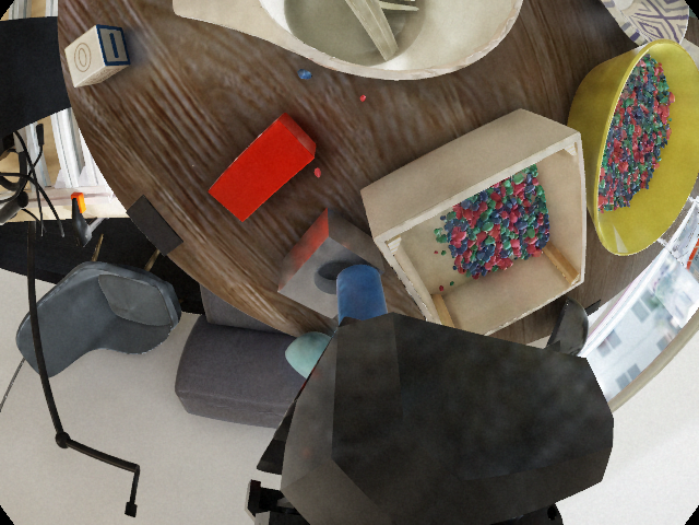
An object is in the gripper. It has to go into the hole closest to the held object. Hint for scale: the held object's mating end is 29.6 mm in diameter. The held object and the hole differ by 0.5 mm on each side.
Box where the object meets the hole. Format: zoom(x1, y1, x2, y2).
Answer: zoom(260, 230, 430, 400)
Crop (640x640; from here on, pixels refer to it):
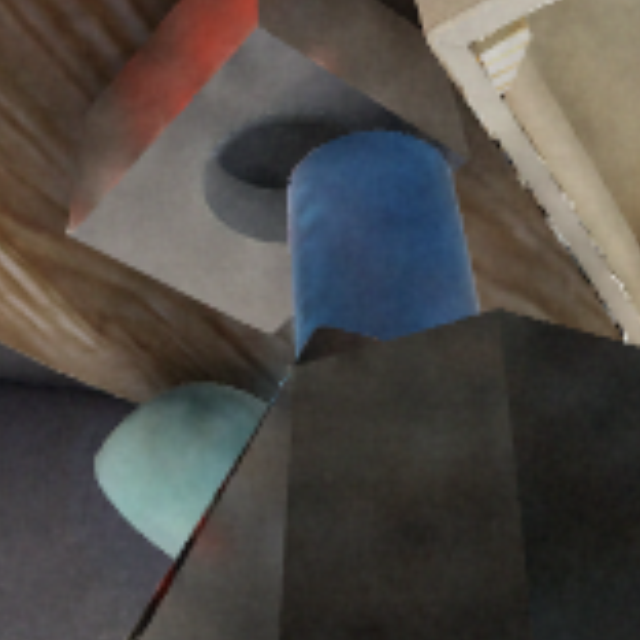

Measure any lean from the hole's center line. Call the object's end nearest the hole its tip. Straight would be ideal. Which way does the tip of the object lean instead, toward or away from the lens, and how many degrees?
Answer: Toward the lens, 3°

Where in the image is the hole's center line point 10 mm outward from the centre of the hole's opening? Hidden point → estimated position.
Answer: (291, 220)

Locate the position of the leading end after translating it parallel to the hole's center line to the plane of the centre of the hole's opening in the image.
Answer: (369, 186)

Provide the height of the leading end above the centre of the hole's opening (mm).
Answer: 1 mm

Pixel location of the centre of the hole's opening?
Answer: (288, 181)

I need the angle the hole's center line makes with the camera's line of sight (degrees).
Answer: 41 degrees

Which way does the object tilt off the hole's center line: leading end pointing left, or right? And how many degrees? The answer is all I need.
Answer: right, 1 degree

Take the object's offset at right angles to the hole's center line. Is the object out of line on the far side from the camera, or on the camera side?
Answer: On the far side from the camera, 3 mm.

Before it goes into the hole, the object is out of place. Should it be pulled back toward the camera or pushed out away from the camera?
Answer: Pulled back

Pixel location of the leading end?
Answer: (370, 190)

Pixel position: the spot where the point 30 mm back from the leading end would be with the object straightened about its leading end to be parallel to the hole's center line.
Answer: (389, 316)

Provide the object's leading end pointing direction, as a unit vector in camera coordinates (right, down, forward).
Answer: [-0.07, -0.66, 0.75]

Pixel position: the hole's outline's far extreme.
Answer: (298, 243)

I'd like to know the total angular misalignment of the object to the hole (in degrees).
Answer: 3 degrees
